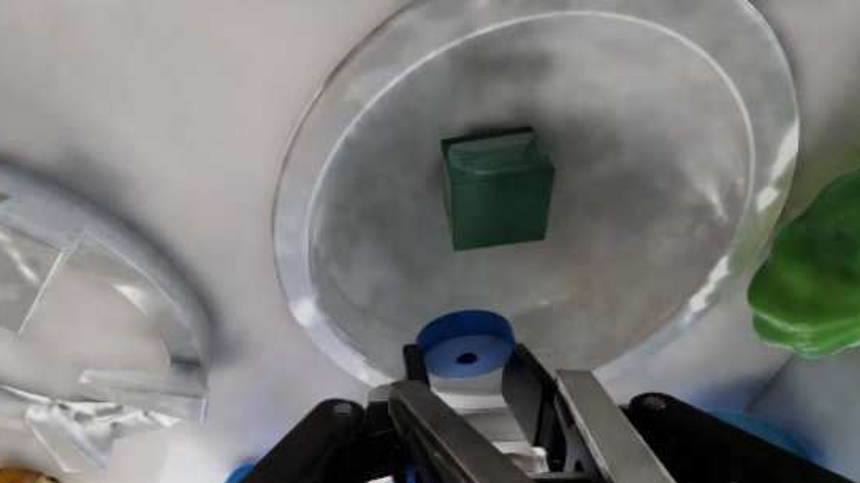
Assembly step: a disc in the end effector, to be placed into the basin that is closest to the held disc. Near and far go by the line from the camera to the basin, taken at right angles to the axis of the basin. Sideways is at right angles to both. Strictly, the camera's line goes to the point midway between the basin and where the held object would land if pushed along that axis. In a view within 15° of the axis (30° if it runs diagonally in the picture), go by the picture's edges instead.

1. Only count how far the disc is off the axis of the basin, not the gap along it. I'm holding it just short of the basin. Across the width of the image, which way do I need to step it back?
To the right.

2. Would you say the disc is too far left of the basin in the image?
Yes

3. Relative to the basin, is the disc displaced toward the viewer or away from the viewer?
Away from the viewer

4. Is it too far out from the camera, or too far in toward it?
Too far out from the camera, 17.5 mm.

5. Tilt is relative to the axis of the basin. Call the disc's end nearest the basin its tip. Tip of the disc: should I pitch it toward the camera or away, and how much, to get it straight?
Away, 13°

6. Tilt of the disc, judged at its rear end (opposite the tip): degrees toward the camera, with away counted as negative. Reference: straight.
-13°

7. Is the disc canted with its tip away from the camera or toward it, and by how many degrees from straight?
Tip toward the camera, 13°
